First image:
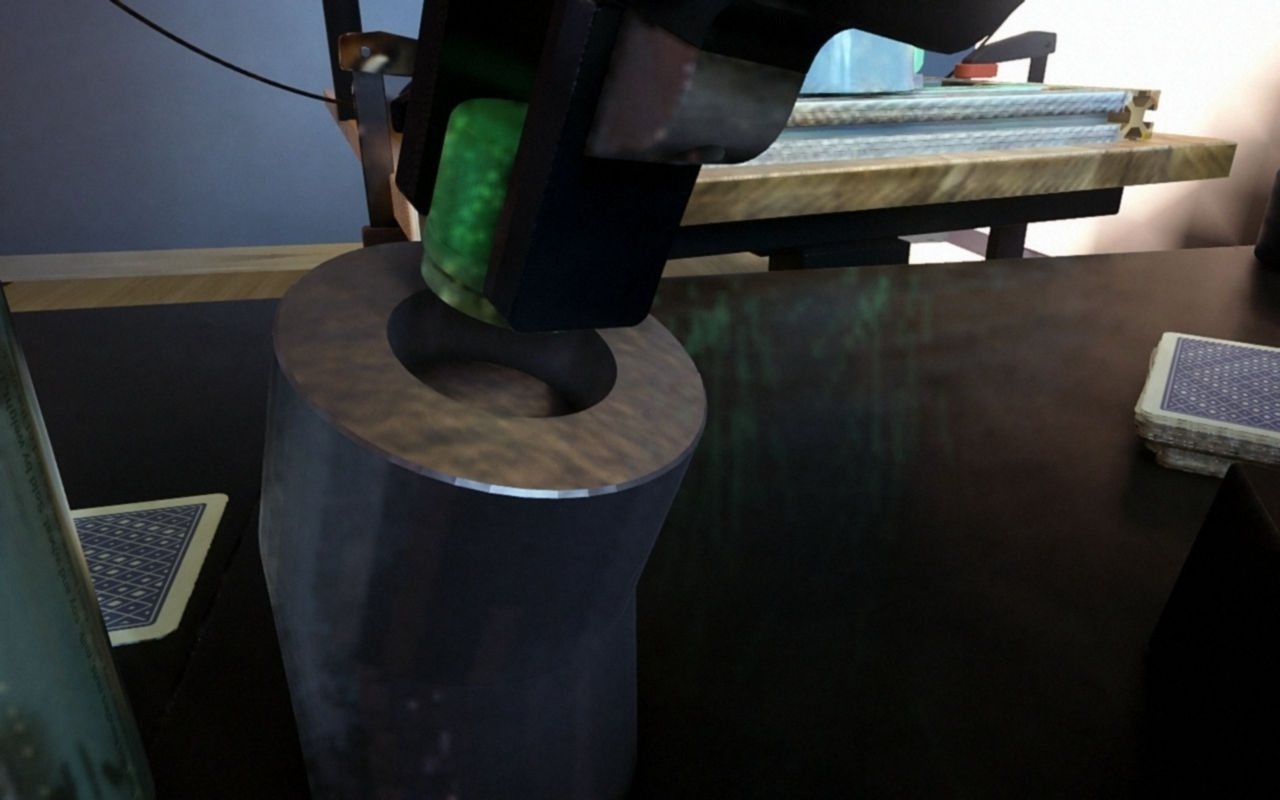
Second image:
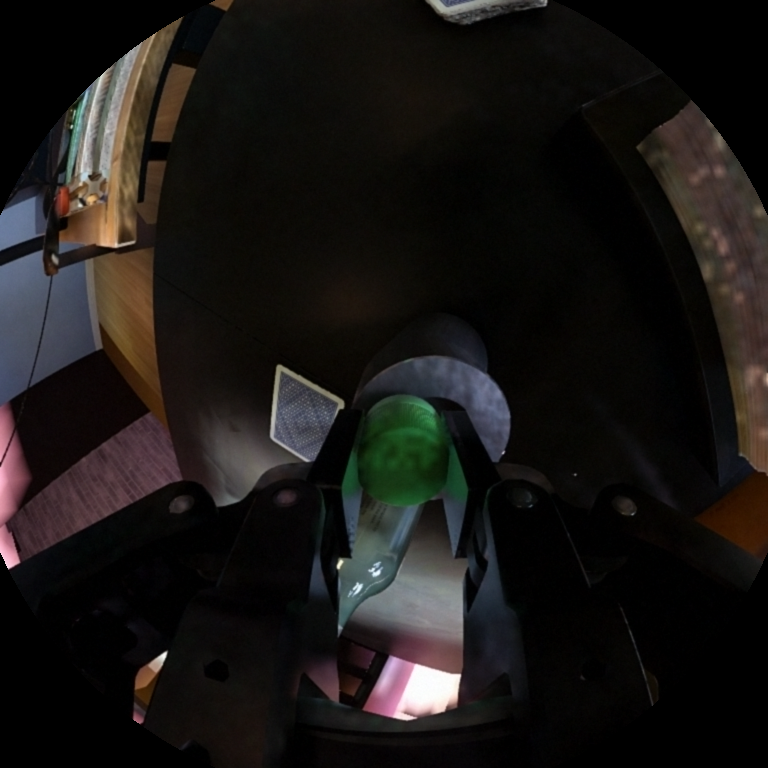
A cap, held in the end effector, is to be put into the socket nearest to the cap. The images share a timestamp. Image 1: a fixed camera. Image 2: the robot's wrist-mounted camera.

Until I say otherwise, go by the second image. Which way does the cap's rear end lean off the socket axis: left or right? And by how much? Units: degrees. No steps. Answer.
0°

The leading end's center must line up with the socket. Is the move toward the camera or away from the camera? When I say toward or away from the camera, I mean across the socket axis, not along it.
away

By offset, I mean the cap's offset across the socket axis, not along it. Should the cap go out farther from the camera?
Yes

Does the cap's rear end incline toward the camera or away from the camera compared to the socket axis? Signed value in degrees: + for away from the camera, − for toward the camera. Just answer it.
-2
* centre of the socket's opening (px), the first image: (506, 344)
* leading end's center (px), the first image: (509, 286)
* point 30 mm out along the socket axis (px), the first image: (560, 128)
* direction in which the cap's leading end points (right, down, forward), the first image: [-0.31, 0.80, 0.52]
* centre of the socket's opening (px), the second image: (430, 439)
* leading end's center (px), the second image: (402, 430)
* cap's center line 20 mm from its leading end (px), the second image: (403, 466)
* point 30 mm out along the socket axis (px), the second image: (443, 499)
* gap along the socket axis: 3 mm
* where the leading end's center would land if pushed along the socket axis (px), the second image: (402, 426)
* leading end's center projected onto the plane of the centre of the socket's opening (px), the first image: (505, 303)

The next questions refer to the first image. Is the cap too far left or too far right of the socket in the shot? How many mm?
Left, 1 mm

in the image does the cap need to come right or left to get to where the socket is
right
